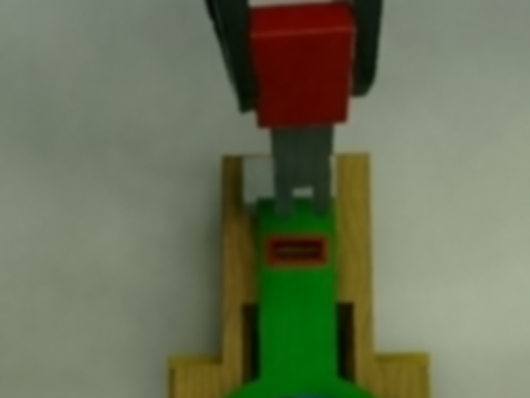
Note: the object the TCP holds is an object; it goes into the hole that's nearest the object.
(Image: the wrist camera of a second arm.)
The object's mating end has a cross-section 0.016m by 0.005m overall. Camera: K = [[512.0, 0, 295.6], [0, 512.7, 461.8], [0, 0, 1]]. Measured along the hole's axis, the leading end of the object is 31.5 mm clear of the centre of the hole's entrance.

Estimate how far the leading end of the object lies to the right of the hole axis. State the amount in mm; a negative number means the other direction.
2.1
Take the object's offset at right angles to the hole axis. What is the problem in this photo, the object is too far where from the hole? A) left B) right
B
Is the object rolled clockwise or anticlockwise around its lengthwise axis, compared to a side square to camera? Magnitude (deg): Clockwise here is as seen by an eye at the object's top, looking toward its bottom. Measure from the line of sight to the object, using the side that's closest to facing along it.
anticlockwise, 3 deg
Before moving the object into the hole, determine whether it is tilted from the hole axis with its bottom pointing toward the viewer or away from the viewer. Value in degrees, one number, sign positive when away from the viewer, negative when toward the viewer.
-17
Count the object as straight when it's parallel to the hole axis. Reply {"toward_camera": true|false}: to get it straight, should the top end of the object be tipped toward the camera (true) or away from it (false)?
{"toward_camera": true}
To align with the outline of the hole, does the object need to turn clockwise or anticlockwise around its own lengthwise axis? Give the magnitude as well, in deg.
clockwise, 3 deg
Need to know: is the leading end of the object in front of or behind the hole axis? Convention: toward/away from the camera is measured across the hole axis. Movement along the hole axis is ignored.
in front
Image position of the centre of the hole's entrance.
(296, 250)
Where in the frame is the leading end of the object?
(302, 216)
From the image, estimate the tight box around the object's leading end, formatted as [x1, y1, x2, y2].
[278, 211, 327, 222]
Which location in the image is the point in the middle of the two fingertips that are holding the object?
(305, 69)
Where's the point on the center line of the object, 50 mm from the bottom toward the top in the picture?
(300, 27)
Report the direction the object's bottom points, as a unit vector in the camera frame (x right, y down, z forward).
[0.02, 0.34, 0.94]
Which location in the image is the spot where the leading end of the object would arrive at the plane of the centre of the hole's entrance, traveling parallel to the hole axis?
(302, 263)
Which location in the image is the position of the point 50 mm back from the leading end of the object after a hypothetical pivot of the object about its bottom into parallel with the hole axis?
(303, 86)
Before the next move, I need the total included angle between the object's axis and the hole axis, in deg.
17 deg
